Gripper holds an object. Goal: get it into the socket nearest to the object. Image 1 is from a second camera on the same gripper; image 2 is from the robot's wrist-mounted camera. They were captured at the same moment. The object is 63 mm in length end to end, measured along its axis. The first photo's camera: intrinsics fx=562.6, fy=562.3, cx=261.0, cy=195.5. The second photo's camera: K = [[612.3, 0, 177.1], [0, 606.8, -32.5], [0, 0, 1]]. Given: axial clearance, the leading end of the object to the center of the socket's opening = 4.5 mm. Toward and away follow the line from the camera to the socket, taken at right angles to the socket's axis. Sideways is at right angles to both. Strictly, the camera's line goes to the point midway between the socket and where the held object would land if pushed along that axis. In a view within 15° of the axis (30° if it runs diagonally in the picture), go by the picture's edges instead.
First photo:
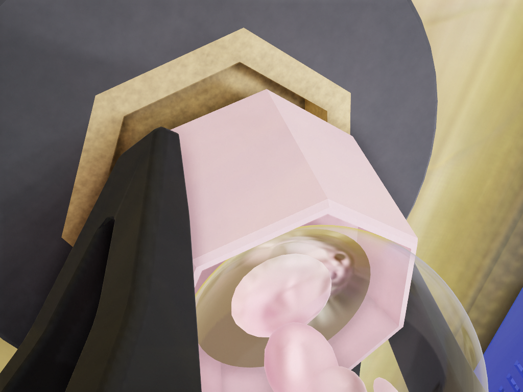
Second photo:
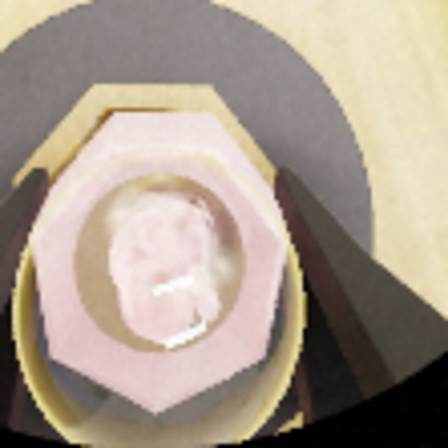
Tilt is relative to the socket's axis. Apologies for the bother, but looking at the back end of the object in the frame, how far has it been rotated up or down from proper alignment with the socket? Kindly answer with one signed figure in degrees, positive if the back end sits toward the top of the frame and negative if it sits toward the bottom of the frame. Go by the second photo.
-6°
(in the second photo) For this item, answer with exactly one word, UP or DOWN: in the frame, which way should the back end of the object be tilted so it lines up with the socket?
UP
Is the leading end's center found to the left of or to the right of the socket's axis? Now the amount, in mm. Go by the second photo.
2.7 mm right
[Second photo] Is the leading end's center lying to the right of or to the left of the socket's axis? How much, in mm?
2.7 mm right
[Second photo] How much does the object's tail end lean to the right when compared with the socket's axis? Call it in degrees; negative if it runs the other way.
-1
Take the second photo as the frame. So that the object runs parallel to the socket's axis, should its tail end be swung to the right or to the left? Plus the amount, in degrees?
1° right
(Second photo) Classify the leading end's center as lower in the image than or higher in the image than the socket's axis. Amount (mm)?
0.3 mm lower
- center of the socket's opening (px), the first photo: (224, 189)
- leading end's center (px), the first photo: (242, 205)
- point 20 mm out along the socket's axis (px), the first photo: (264, 243)
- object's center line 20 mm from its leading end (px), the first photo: (278, 273)
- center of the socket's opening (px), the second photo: (149, 212)
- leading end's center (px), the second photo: (161, 217)
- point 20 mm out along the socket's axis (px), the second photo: (149, 226)
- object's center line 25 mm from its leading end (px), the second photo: (162, 252)
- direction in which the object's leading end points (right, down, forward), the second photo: [-0.03, 0.15, 0.99]
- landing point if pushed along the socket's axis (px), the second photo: (161, 214)
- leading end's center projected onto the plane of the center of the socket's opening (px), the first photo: (234, 194)
